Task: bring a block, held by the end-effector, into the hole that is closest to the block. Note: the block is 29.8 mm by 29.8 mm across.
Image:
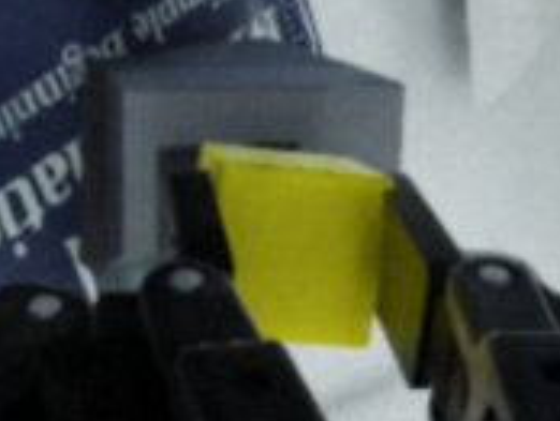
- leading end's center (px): (267, 225)
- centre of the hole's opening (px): (228, 215)
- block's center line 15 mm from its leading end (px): (281, 240)
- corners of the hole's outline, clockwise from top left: (156, 146), (300, 142), (295, 279), (156, 287)
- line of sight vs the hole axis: 20°
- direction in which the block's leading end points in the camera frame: [-0.08, -0.13, 0.99]
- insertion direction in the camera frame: [-0.17, -0.23, 0.96]
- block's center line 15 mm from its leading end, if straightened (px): (288, 248)
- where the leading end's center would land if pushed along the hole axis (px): (244, 200)

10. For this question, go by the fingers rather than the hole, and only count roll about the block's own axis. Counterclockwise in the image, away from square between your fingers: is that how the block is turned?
No

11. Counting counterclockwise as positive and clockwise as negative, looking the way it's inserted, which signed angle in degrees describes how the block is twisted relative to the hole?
-7°

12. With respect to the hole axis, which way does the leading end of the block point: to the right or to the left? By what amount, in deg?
5° right

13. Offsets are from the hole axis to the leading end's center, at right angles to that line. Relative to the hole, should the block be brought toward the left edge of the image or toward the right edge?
It should be brought toward the left edge.

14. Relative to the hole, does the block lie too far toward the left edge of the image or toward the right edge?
It lies too far toward the right edge.

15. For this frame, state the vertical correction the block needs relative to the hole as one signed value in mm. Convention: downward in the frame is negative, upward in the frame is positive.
-3.2 mm

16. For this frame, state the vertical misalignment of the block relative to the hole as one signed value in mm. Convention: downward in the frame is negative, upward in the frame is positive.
+3.2 mm

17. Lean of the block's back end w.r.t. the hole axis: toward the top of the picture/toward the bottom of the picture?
up
